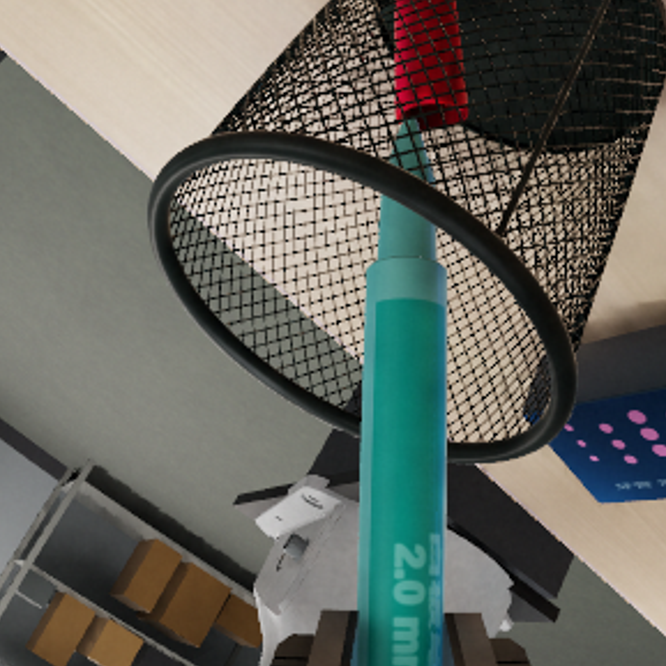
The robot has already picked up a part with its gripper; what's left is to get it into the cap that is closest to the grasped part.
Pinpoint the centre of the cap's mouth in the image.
(431, 116)
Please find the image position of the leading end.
(409, 120)
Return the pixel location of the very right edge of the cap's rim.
(463, 115)
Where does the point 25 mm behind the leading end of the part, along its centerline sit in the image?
(407, 224)
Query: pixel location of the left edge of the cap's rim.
(400, 118)
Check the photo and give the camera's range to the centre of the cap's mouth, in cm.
19.7 cm
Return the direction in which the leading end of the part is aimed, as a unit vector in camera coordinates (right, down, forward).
[0.02, -0.98, 0.19]
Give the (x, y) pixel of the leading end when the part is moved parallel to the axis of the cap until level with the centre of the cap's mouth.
(408, 99)
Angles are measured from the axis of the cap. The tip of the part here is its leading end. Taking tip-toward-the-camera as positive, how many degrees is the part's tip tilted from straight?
-8 degrees
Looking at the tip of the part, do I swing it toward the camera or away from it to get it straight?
Toward
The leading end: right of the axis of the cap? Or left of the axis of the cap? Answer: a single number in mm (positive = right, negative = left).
-5
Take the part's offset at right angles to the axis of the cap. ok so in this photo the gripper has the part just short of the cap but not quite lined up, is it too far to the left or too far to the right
too far to the left
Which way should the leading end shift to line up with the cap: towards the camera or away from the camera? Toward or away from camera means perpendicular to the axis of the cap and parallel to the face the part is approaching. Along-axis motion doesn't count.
away
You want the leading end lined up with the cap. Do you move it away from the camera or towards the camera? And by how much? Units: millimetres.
10 mm away
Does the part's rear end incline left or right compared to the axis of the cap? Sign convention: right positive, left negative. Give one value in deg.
-3
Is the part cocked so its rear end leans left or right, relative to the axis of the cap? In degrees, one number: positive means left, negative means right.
+3
